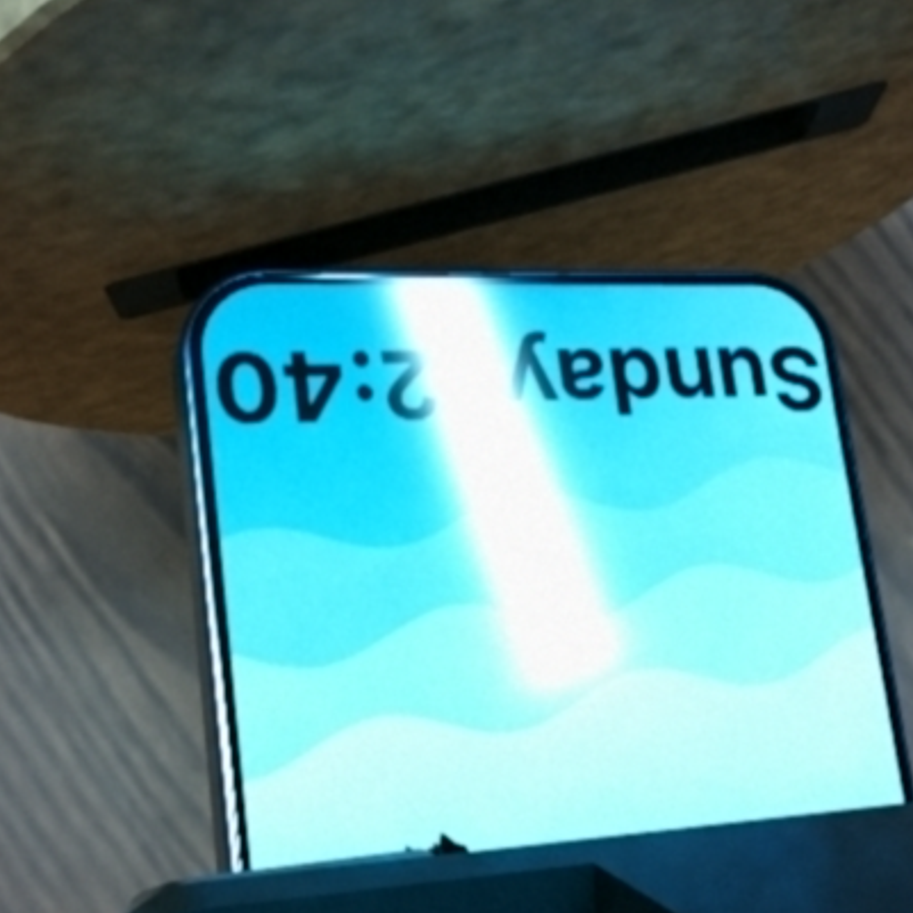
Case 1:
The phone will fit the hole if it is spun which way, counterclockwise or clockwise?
counterclockwise
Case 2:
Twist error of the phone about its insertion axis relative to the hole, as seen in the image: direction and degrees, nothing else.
clockwise 17°
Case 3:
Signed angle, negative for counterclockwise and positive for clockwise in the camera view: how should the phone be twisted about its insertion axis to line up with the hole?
-17°
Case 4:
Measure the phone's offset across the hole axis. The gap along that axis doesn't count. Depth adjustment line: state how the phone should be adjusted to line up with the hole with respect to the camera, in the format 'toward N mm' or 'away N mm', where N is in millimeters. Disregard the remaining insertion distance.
away 8 mm
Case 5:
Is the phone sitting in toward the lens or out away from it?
in
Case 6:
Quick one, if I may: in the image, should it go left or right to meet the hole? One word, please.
right
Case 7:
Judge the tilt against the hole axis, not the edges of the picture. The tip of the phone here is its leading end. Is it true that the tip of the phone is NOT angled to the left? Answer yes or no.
yes
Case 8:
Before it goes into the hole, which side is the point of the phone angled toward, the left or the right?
It's angled toward the right.
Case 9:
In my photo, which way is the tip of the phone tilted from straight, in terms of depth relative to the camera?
Away from the camera
